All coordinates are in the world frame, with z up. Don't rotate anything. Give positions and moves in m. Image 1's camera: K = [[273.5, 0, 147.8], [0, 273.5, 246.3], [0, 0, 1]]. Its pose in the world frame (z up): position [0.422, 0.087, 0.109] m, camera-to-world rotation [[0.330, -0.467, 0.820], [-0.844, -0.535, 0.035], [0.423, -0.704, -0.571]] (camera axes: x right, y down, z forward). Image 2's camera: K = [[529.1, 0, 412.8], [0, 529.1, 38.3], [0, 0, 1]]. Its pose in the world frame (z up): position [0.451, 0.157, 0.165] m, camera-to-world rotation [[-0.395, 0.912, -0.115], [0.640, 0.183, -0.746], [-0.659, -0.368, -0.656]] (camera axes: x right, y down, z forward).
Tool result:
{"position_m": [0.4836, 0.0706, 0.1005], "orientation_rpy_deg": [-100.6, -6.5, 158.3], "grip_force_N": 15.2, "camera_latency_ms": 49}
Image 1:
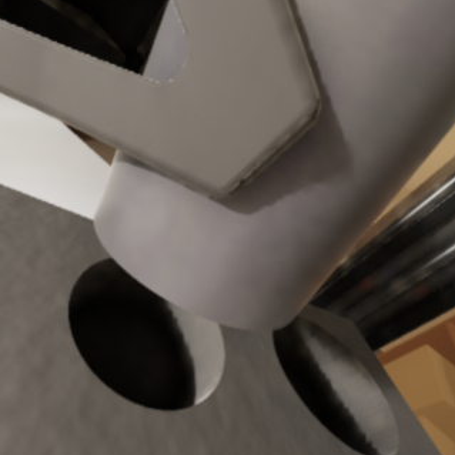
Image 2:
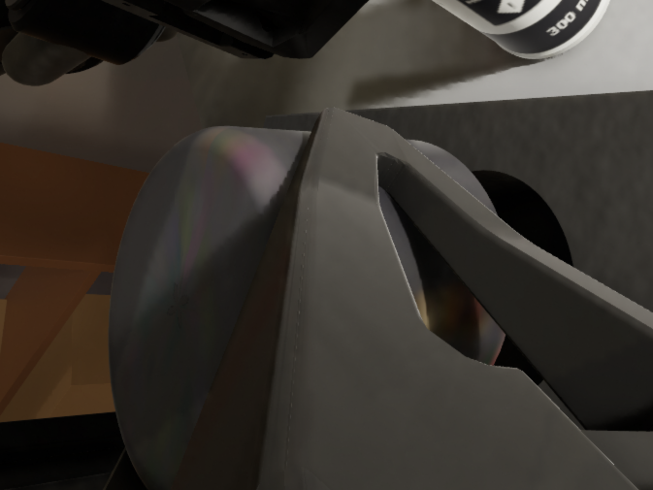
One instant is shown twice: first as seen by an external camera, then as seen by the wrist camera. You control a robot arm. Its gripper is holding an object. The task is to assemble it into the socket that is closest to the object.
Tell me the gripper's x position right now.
0.4836
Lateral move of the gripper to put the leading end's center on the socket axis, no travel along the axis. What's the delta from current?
[0.0017, -0.0025, 0.0000]
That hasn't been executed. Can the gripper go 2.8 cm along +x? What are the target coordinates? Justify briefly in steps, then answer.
Now at [0.4836, 0.0706, 0.1005]
Move by [0.0280, 0.0000, 0.0000]
x: 0.4836 + 0.0280 = 0.5116
y: 0.0706 + 0.0000 = 0.0706
z: 0.1005 + 0.0000 = 0.1005
Answer: [0.5116, 0.0706, 0.1005]
